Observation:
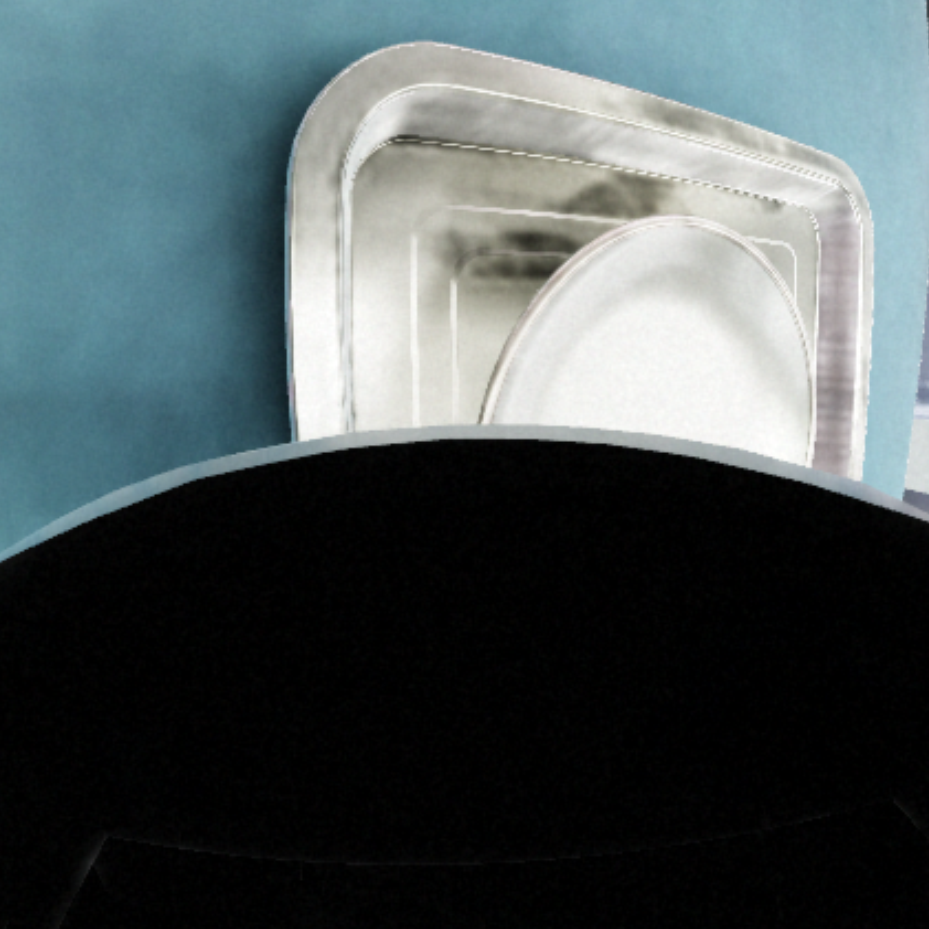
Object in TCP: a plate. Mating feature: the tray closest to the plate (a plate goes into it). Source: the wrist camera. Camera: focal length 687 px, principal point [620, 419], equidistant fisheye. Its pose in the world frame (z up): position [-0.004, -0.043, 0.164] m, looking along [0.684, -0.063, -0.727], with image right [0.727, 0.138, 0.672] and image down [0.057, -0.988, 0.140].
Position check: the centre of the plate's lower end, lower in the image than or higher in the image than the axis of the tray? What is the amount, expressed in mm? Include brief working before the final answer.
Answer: Leading end at [651, 451], tray at [692, 389]
Gap along the axis ≈ 4.2 mm
Pushed straight in, it lands at [641, 448]
Its miss has a component of 68.3 px toward the bottom of the picture
Scale that way ≈ 3.25 px/mm
Offset = 68.3 / 3.25 = 21.0 mm
Final answer: Lower, 21.0 mm
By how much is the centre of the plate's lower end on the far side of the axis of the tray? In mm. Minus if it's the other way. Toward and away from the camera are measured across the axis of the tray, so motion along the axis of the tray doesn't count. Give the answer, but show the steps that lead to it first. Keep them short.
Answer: Leading end at [651, 451], tray at [692, 389]
Gap along the axis ≈ 4.2 mm
Pushed straight in, it lands at [641, 448]
Its miss has a component of 38.9 px nearer to the camera
Scale that way ≈ 2.2 px/mm
Offset = 38.9 / 2.2 = 17.7 mm
Final answer: -17.7
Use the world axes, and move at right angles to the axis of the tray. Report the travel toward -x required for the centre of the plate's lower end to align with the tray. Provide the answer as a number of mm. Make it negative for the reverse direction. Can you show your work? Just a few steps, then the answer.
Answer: Move toward the bottom of the picture ≈ -21.0 mm, along [-0.07, -1.00, 0.00]
Move further from the camera ≈ 17.7 mm, along [1.00, -0.07, 0.00]
x: -21.0 × -0.07 + 17.7 × 1.0 = 19.2 mm
Final answer: -19.2
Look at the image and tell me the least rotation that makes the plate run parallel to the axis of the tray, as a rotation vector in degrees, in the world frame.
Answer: [-1, 1, 0]
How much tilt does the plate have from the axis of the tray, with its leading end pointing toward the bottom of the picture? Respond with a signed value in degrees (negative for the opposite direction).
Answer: -1
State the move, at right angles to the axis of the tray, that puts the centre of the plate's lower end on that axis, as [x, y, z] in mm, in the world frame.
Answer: [19.1, 19.7, 0.0]
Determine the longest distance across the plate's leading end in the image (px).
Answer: 320 px
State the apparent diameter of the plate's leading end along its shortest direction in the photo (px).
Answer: 226 px
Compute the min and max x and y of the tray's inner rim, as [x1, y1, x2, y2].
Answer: [348, 74, 863, 732]
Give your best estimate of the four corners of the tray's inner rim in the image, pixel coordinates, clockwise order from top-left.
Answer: [348, 74], [863, 192], [844, 539], [381, 732]
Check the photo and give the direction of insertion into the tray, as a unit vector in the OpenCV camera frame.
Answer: [-0.67, -0.14, 0.73]
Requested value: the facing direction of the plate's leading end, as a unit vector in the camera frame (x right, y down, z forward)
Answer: [-0.66, -0.15, 0.73]
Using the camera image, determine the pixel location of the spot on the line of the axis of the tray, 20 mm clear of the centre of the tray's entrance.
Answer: [741, 396]
